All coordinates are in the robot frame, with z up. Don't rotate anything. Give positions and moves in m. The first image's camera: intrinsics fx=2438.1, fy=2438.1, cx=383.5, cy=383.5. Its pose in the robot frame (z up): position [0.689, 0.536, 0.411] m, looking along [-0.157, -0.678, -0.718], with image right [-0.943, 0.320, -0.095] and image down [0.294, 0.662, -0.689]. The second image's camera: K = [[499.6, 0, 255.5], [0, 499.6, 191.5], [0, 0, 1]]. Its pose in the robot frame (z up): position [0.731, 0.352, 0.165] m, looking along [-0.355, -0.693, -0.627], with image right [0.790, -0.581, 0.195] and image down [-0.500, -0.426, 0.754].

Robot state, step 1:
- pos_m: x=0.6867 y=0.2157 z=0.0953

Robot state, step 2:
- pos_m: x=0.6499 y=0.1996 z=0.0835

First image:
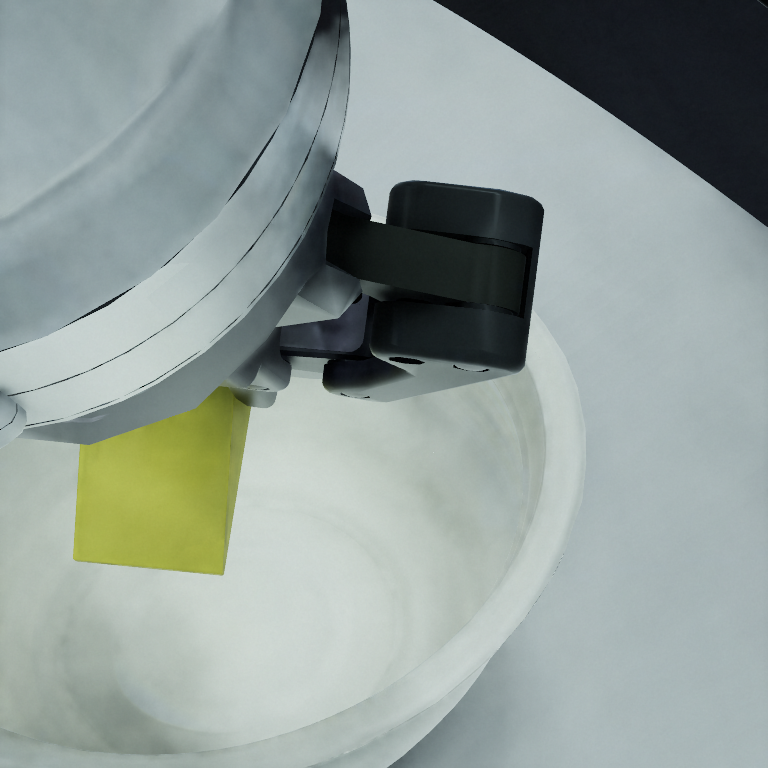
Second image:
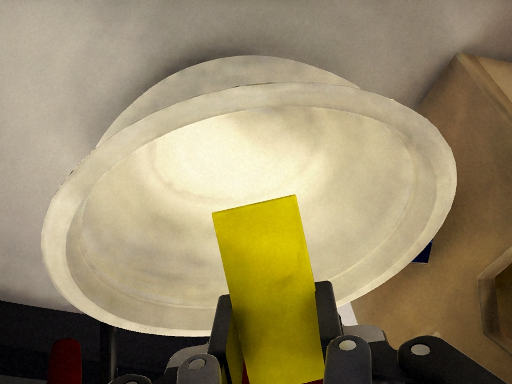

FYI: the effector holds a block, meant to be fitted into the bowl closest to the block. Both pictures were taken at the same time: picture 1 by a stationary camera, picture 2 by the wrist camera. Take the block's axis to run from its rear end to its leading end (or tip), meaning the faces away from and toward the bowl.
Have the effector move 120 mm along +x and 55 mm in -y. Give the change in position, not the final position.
x=0.1200 y=-0.0550 z=0.0000

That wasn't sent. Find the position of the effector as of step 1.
x=0.6867 y=0.2157 z=0.0953
